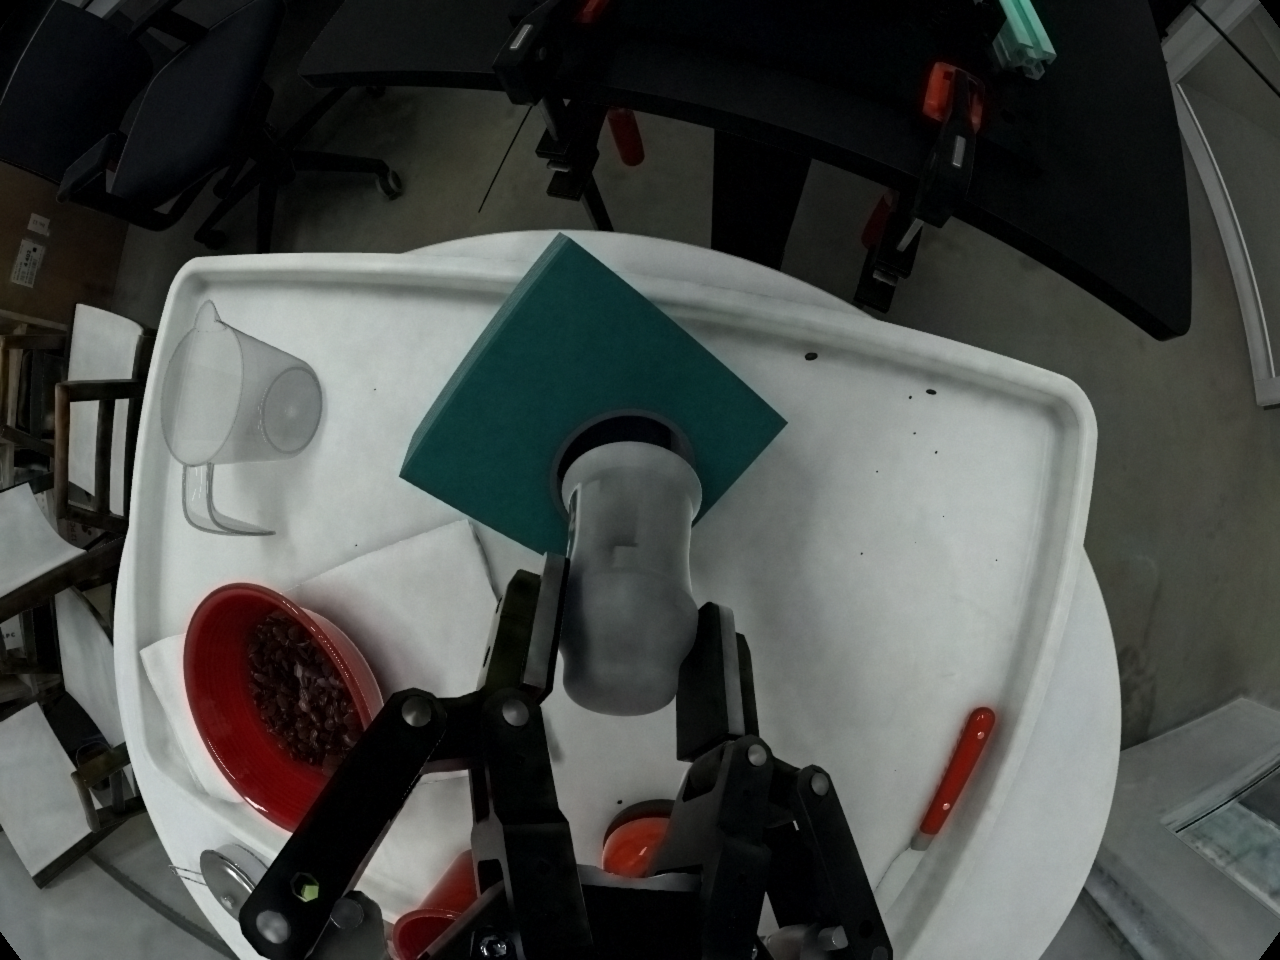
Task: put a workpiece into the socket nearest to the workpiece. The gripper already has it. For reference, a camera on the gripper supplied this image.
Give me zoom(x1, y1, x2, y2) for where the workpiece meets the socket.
zoom(370, 290, 800, 720)
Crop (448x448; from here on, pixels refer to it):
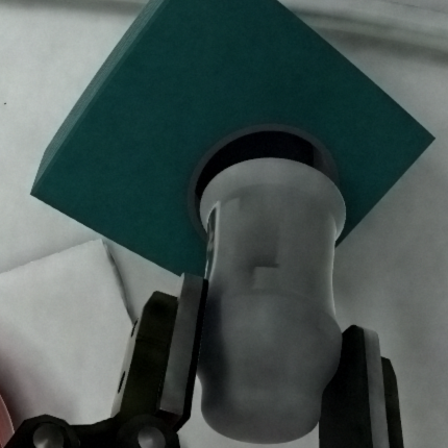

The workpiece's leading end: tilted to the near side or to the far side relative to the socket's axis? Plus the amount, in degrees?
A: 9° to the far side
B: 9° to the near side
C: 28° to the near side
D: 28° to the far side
B

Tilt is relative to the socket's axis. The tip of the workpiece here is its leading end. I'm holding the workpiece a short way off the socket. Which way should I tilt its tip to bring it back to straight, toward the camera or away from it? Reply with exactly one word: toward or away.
away

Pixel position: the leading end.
(272, 211)

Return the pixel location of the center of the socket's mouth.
(265, 196)

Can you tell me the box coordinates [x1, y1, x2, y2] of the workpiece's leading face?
[200, 156, 345, 257]

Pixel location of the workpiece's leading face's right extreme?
(344, 199)

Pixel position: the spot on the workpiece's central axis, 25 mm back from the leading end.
(268, 275)

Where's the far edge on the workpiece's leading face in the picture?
(295, 256)

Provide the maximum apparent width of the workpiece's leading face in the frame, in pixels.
145

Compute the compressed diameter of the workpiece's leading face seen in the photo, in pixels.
102

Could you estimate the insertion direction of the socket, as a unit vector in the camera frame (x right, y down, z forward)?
[-0.23, -0.48, 0.85]

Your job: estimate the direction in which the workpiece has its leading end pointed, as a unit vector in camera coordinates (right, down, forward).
[0.03, -0.70, 0.72]

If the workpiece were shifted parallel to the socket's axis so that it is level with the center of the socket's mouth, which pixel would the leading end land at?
(266, 196)

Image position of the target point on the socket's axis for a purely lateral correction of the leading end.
(271, 212)

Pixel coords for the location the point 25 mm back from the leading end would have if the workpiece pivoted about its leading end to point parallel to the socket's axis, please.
(292, 258)
